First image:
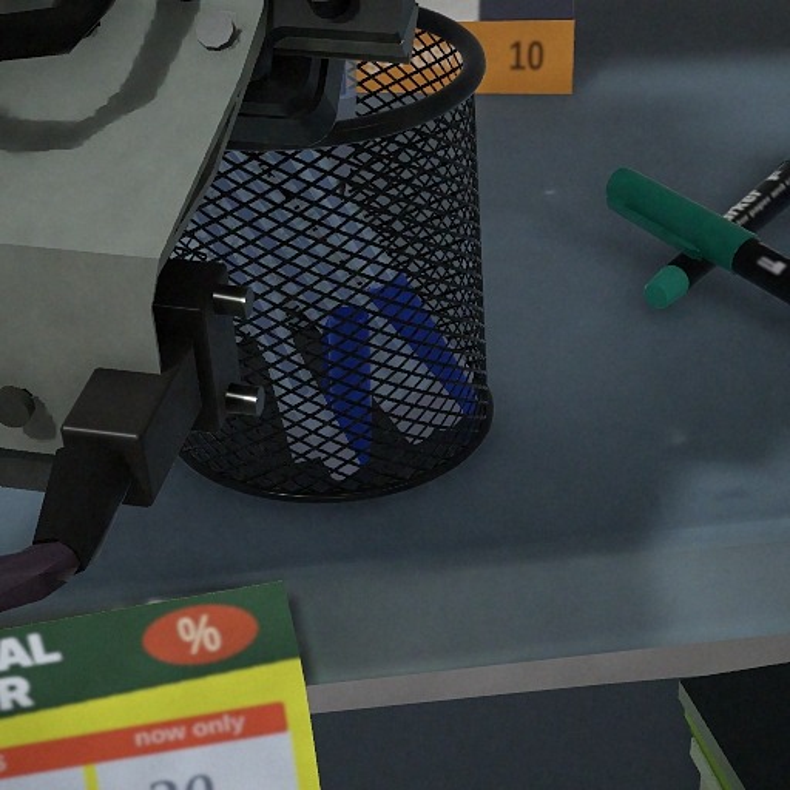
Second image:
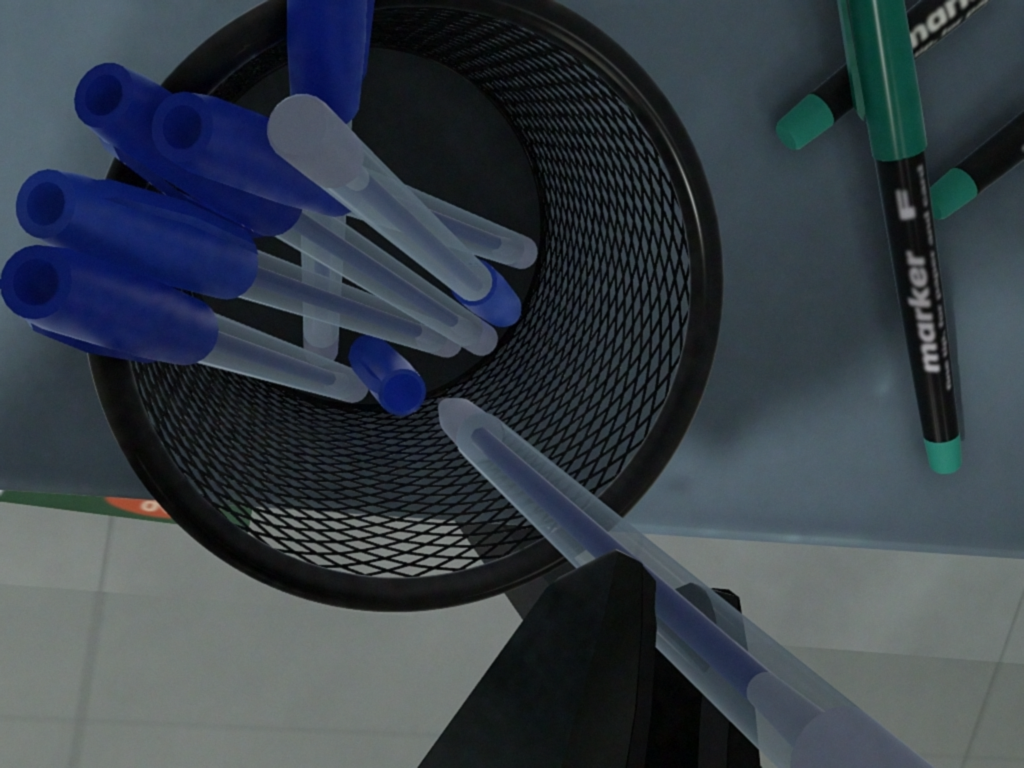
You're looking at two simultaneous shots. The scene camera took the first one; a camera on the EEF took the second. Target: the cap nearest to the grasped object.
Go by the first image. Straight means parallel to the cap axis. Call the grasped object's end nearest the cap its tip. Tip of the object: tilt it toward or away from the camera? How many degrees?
Away, 1.6°
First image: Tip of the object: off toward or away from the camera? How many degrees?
Toward, 1.6°
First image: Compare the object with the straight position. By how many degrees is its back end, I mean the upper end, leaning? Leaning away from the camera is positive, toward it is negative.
+1.6°
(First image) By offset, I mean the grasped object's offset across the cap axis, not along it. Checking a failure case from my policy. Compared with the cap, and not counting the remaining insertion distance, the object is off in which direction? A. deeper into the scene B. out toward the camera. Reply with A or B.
A
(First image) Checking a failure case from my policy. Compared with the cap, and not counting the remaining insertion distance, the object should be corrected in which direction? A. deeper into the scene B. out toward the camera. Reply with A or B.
B
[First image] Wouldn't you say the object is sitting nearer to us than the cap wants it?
No
